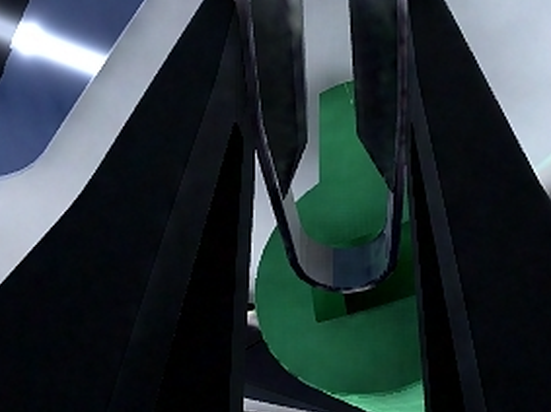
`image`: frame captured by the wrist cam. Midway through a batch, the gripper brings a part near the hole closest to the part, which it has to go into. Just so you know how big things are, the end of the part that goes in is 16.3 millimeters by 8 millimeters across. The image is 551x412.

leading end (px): [345, 273]
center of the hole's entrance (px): [371, 270]
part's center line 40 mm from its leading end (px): [333, 69]
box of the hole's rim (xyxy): [306, 214, 442, 323]
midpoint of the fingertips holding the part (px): [325, 14]
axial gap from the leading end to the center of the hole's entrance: 11.6 mm
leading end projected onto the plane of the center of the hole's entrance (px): [373, 296]

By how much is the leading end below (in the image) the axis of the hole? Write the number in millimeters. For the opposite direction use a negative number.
5.0

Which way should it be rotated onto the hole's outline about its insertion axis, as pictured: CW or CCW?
CCW

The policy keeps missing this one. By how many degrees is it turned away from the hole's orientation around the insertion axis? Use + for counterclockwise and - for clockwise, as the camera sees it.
-5°

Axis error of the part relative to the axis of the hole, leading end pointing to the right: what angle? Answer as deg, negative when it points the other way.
-21

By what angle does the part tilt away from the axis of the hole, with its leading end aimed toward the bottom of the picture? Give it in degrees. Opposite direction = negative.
15

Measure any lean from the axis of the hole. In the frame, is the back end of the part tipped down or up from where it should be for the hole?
up
